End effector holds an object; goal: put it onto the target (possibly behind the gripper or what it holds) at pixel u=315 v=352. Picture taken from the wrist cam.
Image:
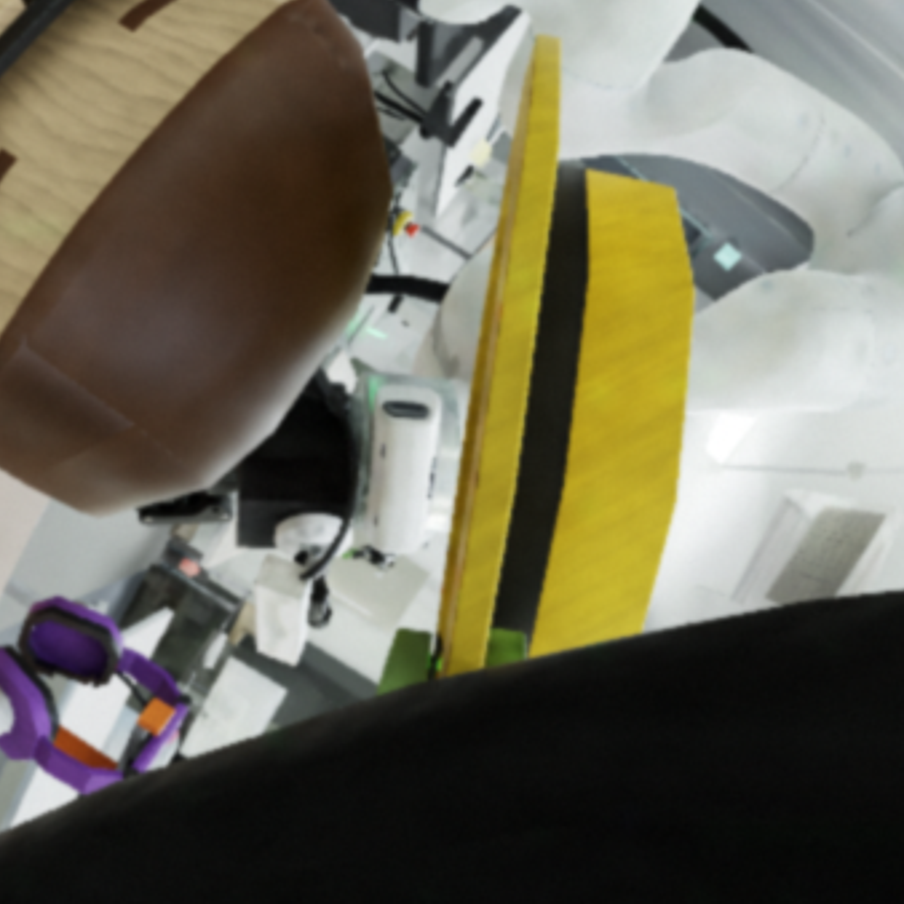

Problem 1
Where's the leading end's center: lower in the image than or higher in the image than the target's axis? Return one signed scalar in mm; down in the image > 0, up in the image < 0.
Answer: 0.7
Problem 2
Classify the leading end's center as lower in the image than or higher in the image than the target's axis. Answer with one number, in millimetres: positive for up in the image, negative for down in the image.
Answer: -0.7
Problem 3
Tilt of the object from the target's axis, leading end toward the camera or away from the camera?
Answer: Away
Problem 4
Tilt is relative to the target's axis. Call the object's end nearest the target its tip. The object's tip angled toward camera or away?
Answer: away
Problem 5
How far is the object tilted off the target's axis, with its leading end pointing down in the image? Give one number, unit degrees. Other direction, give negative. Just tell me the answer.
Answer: 25
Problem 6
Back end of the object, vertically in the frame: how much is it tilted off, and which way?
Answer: 25°, up
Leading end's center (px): (465, 451)
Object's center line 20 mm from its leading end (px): (545, 463)
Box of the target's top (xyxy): [254, 248, 374, 446]
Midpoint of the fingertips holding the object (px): (453, 684)
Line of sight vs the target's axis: 80 degrees
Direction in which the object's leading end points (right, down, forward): [-0.99, -0.14, -0.06]
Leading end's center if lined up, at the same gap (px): (467, 449)
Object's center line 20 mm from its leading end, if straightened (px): (532, 495)
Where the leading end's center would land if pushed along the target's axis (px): (314, 354)
